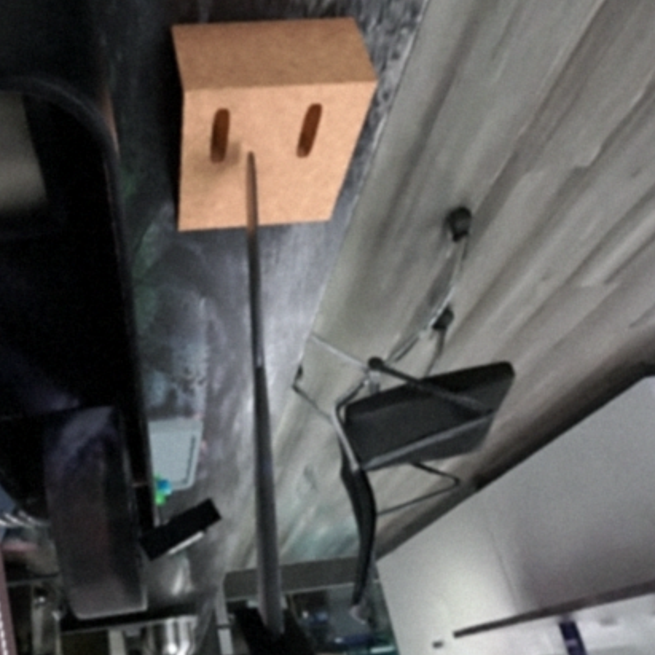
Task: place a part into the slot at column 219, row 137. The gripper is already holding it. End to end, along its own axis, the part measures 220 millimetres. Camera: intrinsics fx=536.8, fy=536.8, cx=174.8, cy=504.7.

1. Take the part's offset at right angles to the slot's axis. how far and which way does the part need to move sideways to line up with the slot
9.6 mm left

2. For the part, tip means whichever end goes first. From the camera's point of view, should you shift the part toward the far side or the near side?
The near side

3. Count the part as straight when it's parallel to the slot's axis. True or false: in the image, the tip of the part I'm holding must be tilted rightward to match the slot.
False

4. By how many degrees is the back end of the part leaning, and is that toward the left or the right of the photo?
8°, toward the left.

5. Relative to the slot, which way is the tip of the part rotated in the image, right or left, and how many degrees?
Right, 8 degrees
